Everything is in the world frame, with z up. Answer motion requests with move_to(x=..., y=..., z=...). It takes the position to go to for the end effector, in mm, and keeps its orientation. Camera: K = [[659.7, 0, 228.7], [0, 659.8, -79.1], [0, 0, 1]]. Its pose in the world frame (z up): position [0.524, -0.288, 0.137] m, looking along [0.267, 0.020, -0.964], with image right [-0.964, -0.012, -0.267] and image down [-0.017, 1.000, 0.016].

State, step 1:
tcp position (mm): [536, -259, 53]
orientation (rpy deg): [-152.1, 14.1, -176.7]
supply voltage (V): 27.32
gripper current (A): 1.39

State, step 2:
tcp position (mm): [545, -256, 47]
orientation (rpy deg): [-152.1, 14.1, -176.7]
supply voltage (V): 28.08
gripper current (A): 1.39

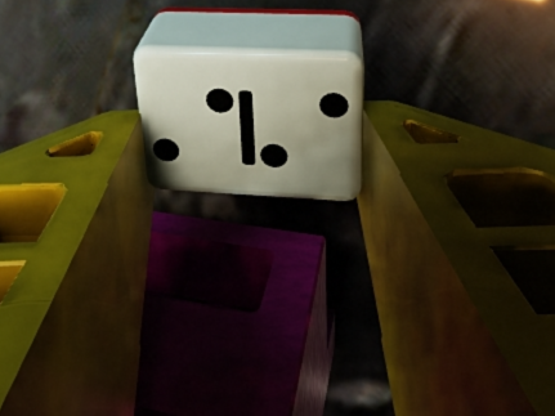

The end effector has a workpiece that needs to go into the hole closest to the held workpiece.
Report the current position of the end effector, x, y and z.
[545, -256, 47]
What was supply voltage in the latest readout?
28.08 V
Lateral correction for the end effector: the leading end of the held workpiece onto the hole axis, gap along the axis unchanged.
move_to(x=561, y=-258, z=38)
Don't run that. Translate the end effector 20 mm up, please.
move_to(x=545, y=-256, z=67)
